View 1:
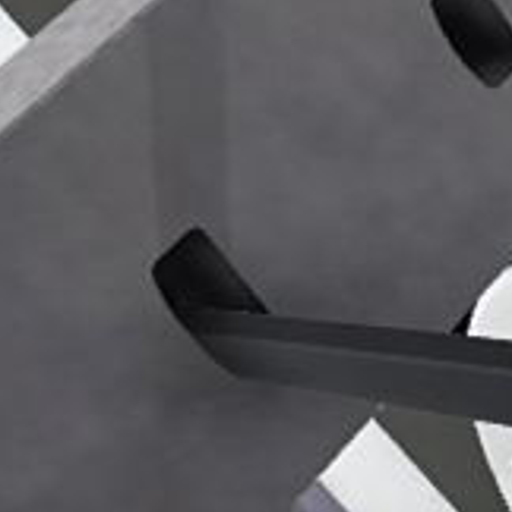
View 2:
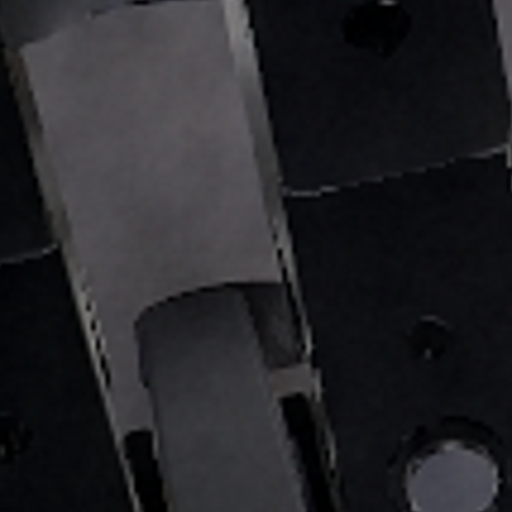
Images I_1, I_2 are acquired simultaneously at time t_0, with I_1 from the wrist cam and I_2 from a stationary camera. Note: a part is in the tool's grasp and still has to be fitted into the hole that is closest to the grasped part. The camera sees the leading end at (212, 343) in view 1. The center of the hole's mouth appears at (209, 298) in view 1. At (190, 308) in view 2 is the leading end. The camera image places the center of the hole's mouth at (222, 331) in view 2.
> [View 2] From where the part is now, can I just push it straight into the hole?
No. Swing the part's tail end 7.5 degrees right and 7.6 degrees toward the top of the picture, pivoting on its leading end. Twist it 9.1 degrees clockwise, as seen from its tail end. Shift the part 0.3 cm right and 0.3 cm toward the bottom of the picture. Then push it straight in.
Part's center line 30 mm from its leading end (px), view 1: (412, 373)
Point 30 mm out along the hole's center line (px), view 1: (357, 316)
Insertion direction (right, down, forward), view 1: [-0.60, 0.04, 0.80]
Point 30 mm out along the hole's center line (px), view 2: (324, 481)
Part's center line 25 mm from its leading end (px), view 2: (229, 473)
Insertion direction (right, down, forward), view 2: [-0.22, -0.41, 0.89]
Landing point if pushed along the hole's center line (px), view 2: (183, 297)
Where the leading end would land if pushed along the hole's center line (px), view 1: (202, 341)
